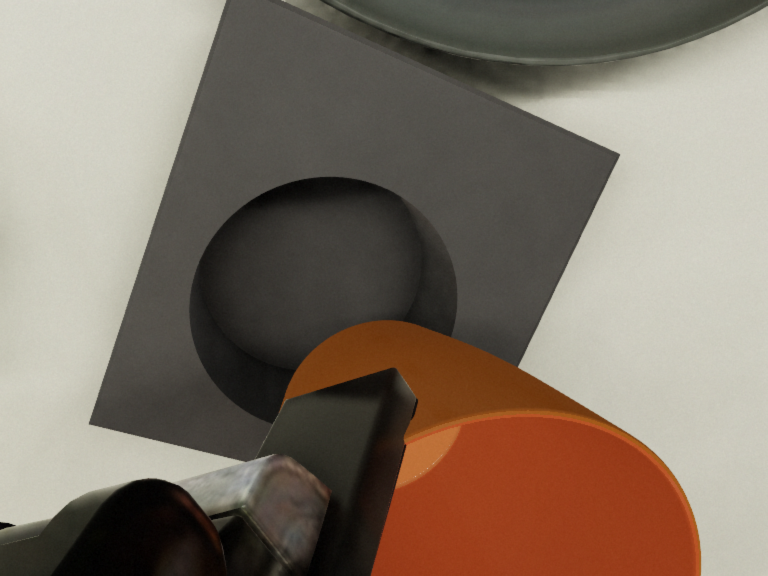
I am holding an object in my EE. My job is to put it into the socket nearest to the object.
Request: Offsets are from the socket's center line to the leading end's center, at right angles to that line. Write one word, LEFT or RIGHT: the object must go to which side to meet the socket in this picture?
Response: LEFT
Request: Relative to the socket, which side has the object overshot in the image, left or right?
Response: Right
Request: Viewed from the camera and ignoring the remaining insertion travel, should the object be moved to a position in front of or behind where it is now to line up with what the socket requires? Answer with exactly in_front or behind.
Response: in_front
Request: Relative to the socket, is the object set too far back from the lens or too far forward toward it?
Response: Too far back from the lens, 30 mm.
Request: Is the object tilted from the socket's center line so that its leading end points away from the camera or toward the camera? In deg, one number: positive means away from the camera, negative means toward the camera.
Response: 1
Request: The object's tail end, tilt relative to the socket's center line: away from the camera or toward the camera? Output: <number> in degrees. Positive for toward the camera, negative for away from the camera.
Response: 1
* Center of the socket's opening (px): [328, 311]
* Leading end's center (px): [377, 409]
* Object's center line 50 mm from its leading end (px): [431, 522]
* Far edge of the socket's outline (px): [368, 421]
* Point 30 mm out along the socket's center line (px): [344, 359]
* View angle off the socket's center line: 21°
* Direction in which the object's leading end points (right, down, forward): [-0.22, -0.28, 0.93]
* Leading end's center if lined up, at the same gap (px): [330, 316]
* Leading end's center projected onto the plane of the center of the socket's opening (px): [375, 403]
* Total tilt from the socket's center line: 3°
